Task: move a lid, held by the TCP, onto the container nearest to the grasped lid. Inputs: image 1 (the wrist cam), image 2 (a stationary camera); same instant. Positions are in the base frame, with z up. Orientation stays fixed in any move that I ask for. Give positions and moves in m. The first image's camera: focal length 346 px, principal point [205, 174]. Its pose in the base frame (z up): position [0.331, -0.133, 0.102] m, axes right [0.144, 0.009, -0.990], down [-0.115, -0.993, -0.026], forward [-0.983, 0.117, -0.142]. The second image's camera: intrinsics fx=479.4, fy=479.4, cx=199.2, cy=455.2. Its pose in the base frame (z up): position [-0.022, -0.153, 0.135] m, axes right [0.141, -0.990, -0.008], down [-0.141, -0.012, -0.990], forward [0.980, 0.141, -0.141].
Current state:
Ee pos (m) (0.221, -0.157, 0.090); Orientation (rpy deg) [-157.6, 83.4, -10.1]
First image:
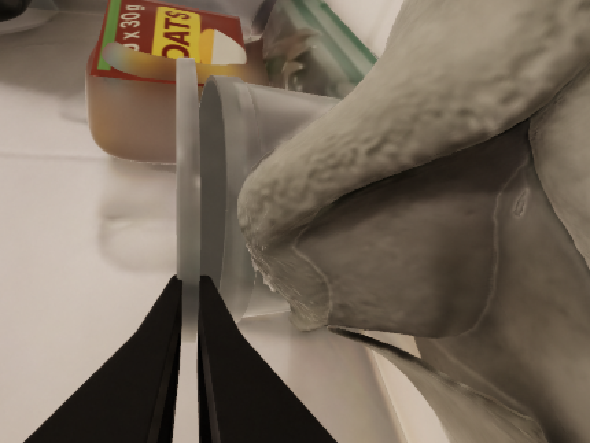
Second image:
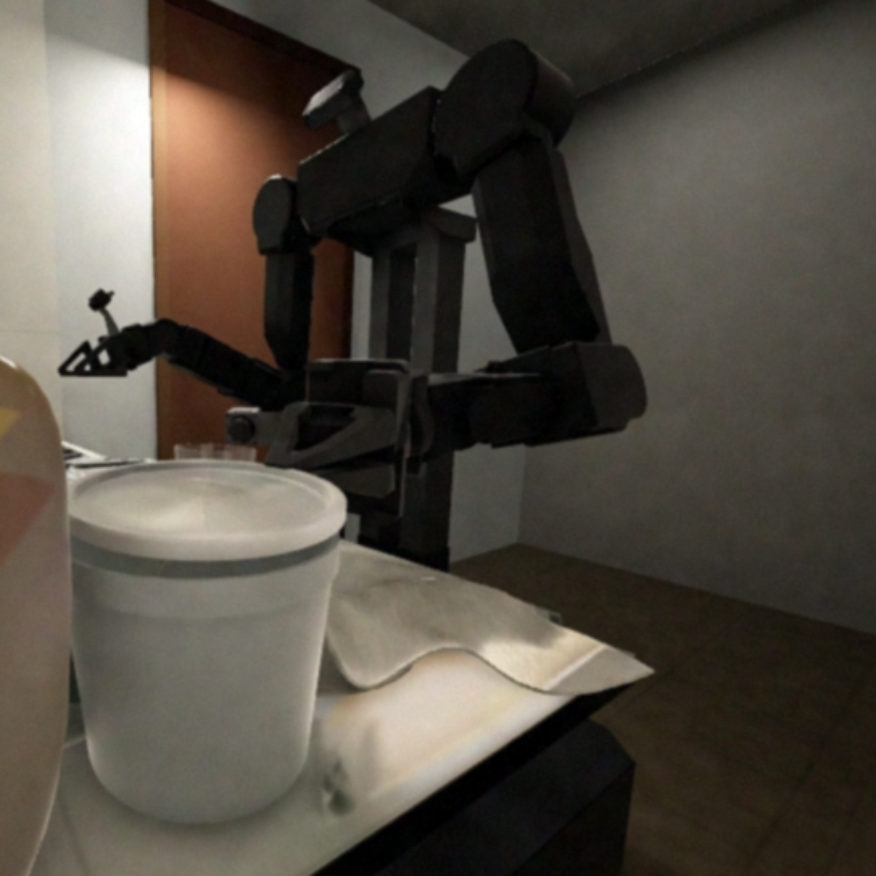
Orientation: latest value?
[-157.6, 83.4, -10.1]

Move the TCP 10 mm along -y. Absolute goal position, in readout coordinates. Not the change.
(0.221, -0.167, 0.090)
